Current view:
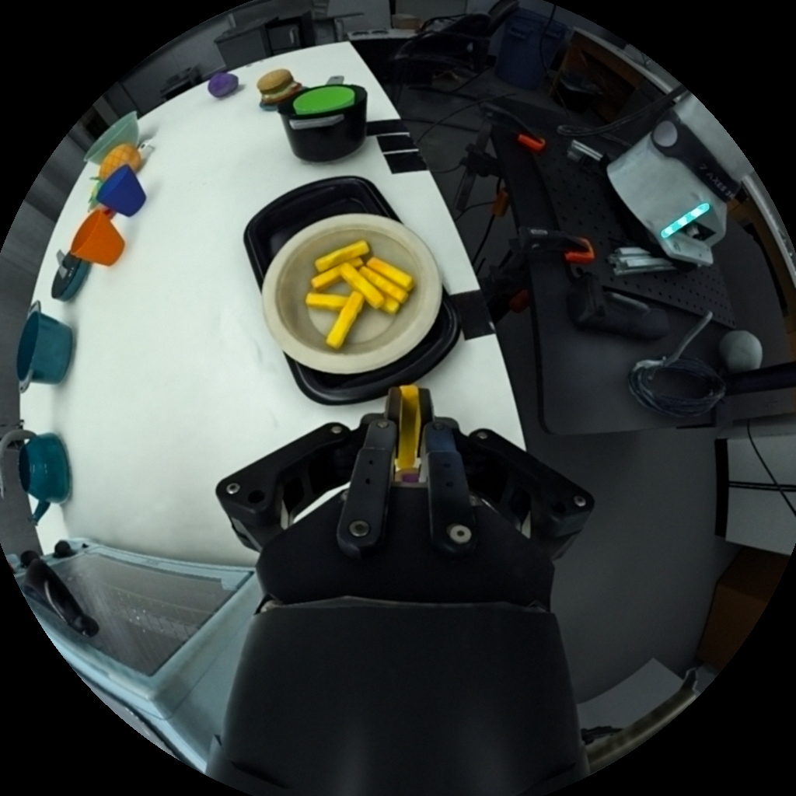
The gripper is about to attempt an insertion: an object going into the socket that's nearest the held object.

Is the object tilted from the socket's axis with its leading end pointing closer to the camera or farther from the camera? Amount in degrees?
0°
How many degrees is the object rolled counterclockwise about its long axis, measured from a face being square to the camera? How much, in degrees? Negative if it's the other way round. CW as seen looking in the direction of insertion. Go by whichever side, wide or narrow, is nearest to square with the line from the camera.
+16
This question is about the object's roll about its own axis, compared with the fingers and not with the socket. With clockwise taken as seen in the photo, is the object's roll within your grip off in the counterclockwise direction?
Yes
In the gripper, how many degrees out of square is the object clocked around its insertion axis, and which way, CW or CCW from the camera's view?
14° CCW
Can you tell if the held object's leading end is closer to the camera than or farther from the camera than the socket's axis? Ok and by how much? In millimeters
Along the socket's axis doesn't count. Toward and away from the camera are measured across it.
4.8 mm closer
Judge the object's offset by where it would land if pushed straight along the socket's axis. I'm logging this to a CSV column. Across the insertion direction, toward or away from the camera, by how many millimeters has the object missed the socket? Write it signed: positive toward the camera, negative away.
4.8
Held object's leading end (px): (403, 464)
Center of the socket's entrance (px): (412, 481)
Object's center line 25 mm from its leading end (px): (406, 432)
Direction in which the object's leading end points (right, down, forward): [-0.05, 0.88, 0.47]
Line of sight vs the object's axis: 49°
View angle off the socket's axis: 45°
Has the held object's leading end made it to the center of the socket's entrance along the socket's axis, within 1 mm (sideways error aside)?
No
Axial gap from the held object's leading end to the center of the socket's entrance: 19.2 mm
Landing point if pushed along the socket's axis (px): (401, 485)
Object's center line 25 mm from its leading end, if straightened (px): (406, 432)
